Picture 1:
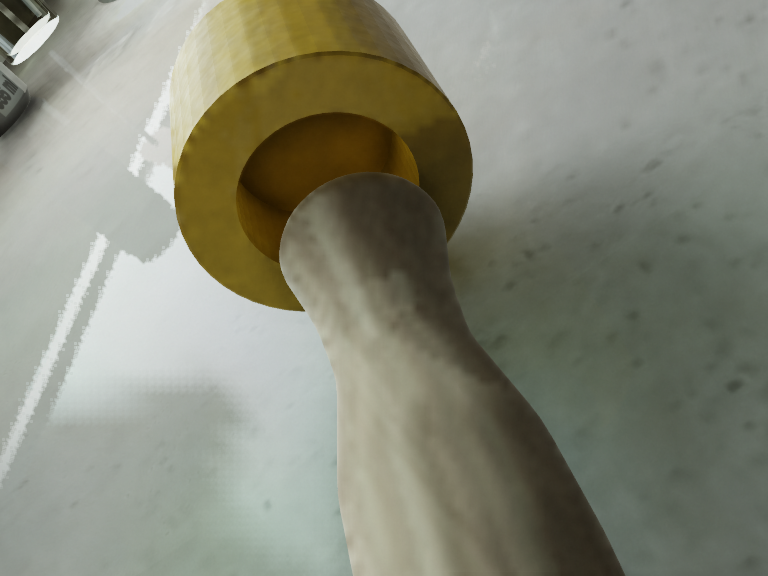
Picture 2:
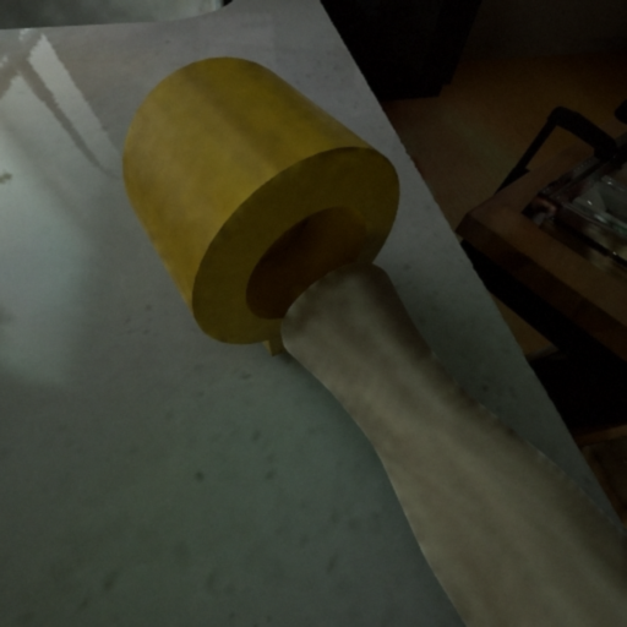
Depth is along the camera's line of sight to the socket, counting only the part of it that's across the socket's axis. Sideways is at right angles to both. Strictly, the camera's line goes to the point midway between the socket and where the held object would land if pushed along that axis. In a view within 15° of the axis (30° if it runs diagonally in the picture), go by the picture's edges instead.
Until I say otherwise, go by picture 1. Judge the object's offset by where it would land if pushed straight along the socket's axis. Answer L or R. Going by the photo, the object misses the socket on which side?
R
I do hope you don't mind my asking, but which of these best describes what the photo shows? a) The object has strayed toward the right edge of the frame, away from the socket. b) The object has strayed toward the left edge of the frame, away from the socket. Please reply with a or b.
a
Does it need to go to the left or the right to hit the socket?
left
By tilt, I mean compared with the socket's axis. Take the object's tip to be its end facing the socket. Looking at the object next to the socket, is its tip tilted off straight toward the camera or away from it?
Its tip is tilted off toward the camera.
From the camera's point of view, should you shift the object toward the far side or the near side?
The near side
